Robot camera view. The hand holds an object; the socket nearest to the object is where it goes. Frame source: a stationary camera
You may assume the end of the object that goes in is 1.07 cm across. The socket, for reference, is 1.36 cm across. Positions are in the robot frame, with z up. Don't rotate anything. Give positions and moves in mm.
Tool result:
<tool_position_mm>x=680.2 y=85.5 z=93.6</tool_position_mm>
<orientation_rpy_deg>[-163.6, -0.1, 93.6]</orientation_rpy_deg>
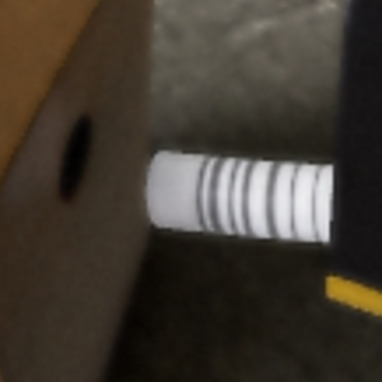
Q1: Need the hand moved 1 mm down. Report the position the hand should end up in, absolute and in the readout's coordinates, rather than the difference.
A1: x=680.2 y=85.5 z=92.6

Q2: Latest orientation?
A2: [-163.6, -0.1, 93.6]
